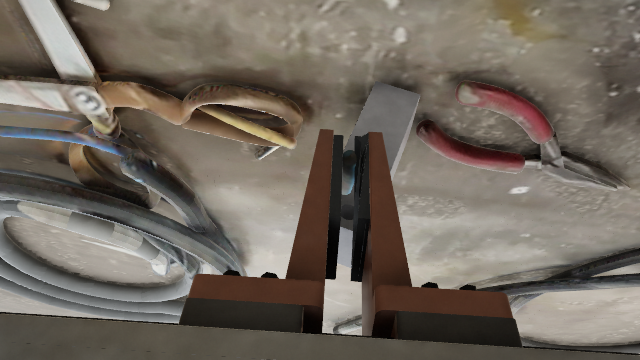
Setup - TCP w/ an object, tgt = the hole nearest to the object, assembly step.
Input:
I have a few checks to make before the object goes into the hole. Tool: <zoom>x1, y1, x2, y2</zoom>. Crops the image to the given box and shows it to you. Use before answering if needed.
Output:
<zoom>290, 130, 410, 250</zoom>
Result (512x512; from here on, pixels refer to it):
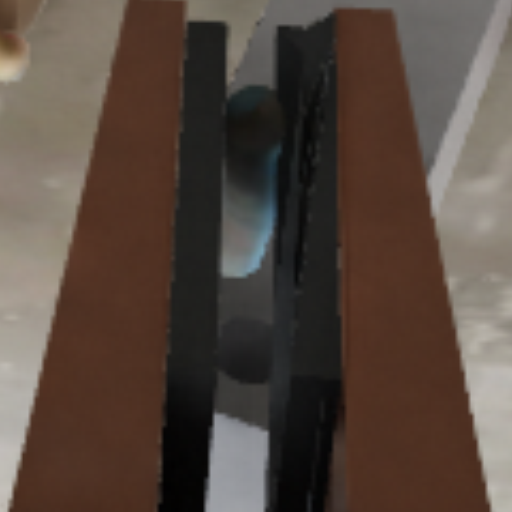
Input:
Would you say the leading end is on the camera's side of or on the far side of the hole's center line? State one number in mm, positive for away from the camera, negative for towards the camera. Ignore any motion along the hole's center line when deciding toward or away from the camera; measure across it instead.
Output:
+5
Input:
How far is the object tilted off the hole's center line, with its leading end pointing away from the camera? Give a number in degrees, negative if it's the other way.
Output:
+11.5
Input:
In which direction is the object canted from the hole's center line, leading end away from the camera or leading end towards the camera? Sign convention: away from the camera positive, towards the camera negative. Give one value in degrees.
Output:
+11.5
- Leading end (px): (234, 256)
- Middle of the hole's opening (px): (249, 350)
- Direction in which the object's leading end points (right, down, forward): [-0.01, 0.38, 0.93]
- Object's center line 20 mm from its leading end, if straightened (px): (253, 116)
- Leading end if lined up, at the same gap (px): (255, 315)
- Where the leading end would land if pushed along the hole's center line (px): (229, 292)
